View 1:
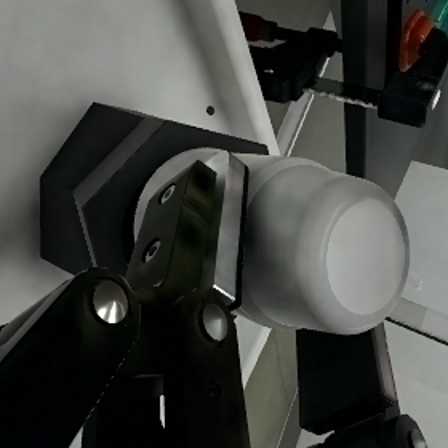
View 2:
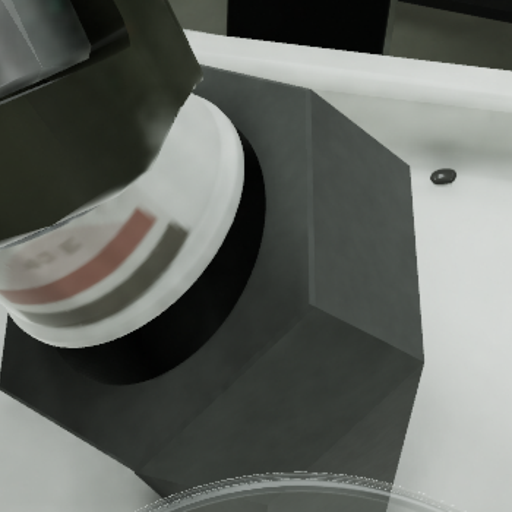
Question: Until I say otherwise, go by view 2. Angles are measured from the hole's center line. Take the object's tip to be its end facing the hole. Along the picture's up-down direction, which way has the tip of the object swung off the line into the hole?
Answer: Downward

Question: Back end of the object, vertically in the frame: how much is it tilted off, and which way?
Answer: 10°, up

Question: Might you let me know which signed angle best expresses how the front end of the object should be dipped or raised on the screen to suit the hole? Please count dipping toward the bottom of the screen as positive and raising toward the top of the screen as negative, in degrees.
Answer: -10°

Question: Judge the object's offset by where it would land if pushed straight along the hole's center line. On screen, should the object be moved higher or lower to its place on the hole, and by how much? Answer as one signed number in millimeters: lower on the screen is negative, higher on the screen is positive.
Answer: -1.6 mm

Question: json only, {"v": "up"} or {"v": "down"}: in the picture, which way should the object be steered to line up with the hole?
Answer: {"v": "down"}

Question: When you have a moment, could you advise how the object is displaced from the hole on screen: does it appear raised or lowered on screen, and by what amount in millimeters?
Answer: Raised, 1.6 mm

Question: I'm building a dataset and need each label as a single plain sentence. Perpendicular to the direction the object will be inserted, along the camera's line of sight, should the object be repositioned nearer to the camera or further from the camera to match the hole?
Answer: It should be repositioned nearer to the camera.

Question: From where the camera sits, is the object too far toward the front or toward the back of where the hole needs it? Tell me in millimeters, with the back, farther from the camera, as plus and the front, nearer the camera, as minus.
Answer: +2.7 mm
